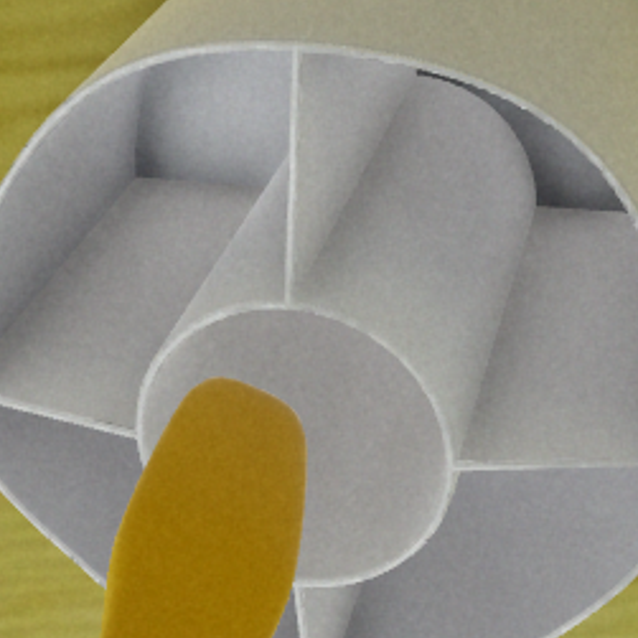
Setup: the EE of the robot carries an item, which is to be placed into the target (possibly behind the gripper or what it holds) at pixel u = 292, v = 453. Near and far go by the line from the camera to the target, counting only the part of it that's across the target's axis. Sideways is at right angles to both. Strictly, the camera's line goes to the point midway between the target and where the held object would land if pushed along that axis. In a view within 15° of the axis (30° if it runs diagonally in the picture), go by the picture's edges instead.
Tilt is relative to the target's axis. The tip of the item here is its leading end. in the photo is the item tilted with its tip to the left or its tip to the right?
left
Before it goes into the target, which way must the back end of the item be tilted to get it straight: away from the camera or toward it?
The back end must be tilted 6° away from the camera.
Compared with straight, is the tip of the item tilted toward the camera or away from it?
The tip is tilted 6° away from the camera.
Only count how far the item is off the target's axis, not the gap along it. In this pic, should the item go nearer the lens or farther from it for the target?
Farther
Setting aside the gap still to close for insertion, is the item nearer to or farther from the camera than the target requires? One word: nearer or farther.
nearer
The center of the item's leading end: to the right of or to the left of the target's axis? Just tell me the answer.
left
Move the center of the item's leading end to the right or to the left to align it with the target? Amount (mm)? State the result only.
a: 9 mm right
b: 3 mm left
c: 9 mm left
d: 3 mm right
a
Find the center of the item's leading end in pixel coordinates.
(250,399)
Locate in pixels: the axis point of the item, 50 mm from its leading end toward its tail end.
(200,577)
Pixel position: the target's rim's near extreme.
(355,330)
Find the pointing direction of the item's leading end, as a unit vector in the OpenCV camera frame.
[0.08, -0.53, 0.84]
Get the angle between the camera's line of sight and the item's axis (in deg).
26 deg
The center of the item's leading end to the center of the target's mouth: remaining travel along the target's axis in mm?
16 mm
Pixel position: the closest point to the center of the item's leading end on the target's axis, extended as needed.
(267,507)
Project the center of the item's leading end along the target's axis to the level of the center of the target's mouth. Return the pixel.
(277,349)
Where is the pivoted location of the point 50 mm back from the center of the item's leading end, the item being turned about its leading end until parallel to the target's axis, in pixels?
(147,594)
